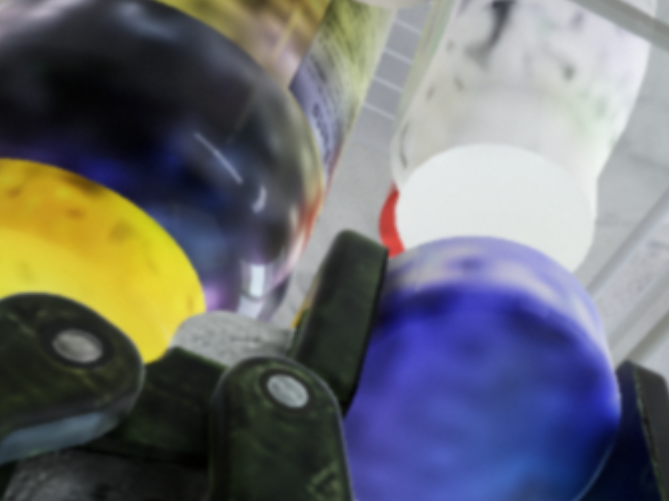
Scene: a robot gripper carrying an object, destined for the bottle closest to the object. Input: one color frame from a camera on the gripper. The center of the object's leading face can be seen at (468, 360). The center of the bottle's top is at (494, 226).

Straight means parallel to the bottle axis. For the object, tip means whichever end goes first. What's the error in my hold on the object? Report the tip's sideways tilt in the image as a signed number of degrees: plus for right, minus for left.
-5°
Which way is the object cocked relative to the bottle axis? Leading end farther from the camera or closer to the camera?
farther
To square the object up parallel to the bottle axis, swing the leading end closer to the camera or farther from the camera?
closer
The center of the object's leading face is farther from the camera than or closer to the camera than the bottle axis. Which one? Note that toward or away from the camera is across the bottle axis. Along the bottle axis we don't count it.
closer
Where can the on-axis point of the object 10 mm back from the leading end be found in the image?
(468, 397)
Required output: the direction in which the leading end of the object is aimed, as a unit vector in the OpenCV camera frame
[-0.02, -0.41, 0.91]
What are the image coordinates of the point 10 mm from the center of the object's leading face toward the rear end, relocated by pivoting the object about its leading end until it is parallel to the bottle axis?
(458, 414)
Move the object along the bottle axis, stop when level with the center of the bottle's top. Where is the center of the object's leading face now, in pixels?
(501, 184)
